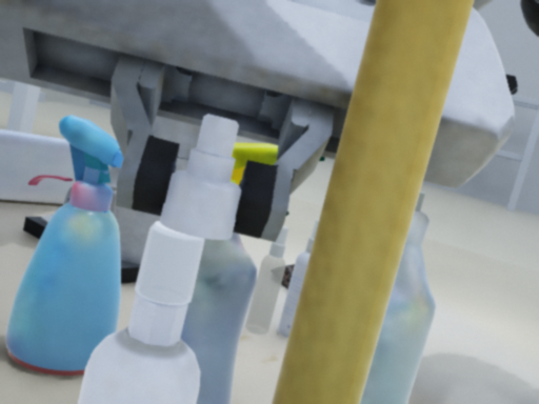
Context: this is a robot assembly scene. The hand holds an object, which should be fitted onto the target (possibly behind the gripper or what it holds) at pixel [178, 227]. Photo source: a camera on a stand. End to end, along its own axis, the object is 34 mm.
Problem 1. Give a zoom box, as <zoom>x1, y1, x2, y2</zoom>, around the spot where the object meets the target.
<zoom>70, 20, 320, 270</zoom>
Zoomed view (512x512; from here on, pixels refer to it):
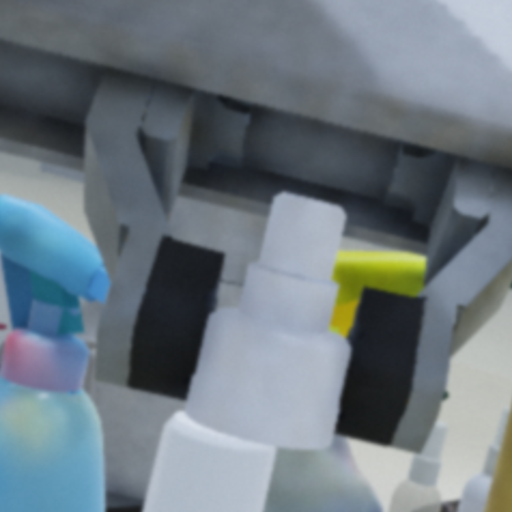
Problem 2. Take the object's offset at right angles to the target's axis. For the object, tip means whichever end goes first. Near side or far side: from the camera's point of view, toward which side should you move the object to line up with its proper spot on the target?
Far side
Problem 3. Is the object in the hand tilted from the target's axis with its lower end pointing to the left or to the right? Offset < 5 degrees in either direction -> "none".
none
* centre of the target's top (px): (223, 425)
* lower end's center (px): (258, 426)
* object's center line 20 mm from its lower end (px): (289, 294)
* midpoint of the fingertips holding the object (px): (263, 405)
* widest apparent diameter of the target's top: 108 px
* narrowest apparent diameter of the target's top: 23 px
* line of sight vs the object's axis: 78 degrees
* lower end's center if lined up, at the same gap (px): (227, 408)
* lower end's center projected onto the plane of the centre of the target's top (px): (254, 444)
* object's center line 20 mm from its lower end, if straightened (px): (290, 294)
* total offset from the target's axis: 9.7 mm
